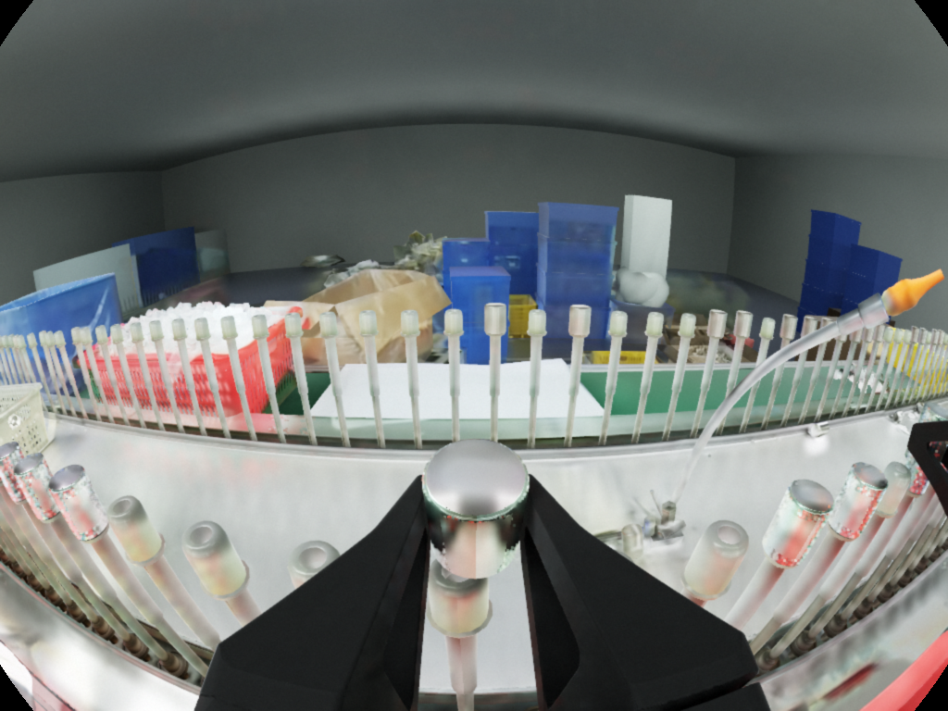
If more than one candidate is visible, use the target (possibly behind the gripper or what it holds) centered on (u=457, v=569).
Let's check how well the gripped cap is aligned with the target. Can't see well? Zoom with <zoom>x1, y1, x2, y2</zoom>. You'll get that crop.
<zoom>300, 370, 570, 640</zoom>
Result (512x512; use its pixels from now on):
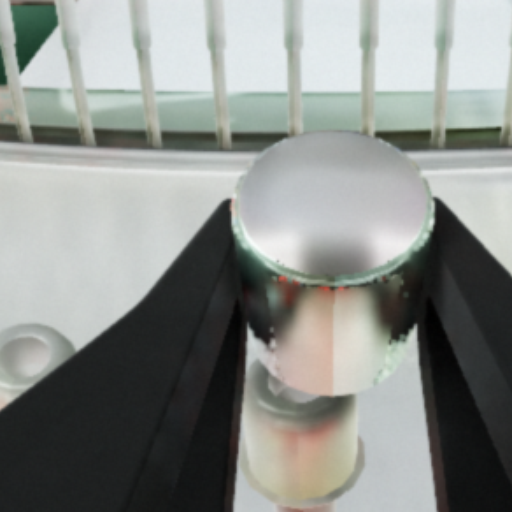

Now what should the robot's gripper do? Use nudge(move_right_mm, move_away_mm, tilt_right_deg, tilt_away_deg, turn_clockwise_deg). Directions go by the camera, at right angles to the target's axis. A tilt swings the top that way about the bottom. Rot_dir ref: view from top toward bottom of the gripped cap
nudge(-5.7, 0.7, 0, 12, 0)

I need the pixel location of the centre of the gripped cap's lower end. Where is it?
(331, 323)

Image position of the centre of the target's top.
(297, 377)

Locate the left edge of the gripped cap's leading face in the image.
(249, 324)

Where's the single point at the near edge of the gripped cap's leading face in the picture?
(334, 396)

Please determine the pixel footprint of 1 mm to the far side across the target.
4.5

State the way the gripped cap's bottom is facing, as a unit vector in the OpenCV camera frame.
[0.00, 0.83, 0.56]

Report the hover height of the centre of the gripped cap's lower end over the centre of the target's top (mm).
15.5

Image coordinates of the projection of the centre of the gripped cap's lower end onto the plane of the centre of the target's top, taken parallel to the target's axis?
(331, 380)
